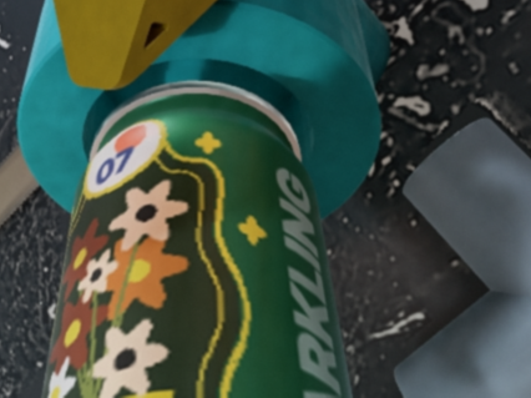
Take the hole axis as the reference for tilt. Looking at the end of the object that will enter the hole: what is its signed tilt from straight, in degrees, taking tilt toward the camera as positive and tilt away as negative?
-7°

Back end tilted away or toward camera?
toward

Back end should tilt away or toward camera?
away

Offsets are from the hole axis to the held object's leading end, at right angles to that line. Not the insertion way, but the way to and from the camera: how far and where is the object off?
3.2 mm too close to the camera
